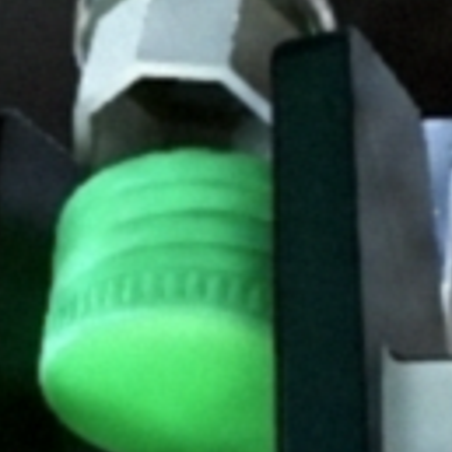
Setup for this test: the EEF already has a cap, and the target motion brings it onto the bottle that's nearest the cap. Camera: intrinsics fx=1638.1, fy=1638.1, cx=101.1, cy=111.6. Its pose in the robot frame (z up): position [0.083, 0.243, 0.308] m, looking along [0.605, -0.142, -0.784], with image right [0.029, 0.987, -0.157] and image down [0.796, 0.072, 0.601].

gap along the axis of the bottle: 7.1 mm
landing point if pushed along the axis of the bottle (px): [217, 179]
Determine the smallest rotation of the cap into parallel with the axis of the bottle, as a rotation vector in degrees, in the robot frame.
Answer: [2, -12, 0]
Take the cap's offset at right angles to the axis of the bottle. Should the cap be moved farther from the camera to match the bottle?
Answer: No
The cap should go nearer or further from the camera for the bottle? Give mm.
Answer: Nearer, 2.3 mm.
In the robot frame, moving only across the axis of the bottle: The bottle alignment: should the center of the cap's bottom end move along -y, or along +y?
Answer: -y
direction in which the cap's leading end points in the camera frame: [0.12, -0.76, 0.64]
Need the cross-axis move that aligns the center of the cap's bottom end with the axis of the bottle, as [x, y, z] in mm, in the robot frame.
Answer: [-2.8, -3.4, 0.0]
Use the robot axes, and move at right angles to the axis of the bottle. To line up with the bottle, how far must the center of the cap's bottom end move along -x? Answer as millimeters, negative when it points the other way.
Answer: 2.8
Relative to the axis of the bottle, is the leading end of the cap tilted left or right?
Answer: left
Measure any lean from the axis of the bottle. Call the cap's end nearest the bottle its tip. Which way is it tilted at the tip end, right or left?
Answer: left
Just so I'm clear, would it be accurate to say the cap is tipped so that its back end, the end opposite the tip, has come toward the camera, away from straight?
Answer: No
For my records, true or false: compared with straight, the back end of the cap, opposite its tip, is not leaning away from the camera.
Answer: False
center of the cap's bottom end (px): [209, 231]
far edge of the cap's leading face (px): [192, 312]
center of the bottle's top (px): [180, 152]
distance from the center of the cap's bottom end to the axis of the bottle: 4.4 mm
